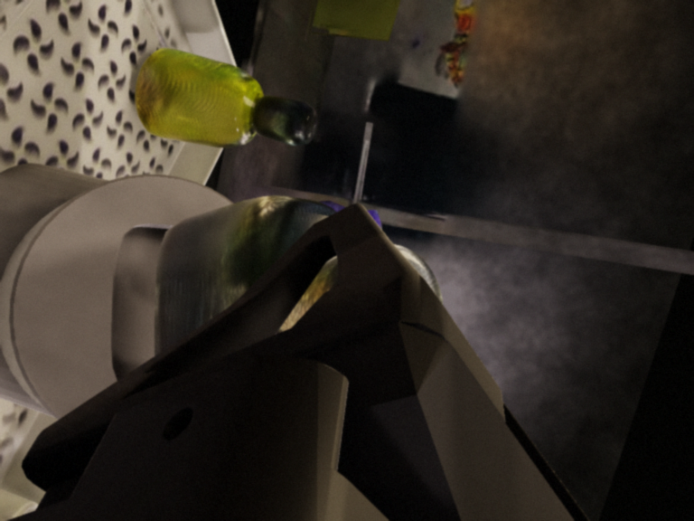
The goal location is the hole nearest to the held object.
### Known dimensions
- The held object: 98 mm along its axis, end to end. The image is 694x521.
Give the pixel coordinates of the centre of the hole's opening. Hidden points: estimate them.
(167, 308)

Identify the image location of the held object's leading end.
(203, 308)

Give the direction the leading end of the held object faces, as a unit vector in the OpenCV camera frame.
[-0.63, 0.06, 0.77]

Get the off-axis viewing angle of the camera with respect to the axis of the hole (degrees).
21

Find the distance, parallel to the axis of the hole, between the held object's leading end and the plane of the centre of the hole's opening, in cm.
1.82 cm

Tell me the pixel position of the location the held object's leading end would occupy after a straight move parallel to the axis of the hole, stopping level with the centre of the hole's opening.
(183, 307)

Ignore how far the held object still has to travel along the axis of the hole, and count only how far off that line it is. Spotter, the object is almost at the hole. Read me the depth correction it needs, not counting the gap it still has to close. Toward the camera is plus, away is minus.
+6.2 mm

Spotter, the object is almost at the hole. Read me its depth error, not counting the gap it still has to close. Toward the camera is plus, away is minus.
-6.2 mm

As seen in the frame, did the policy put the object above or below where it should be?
Above

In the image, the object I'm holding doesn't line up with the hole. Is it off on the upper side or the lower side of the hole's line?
upper

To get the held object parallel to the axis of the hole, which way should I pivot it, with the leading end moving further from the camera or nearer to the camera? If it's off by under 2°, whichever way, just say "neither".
neither

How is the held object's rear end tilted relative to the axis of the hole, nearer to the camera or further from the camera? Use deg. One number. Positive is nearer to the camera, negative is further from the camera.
-1

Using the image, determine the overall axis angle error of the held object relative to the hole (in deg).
1
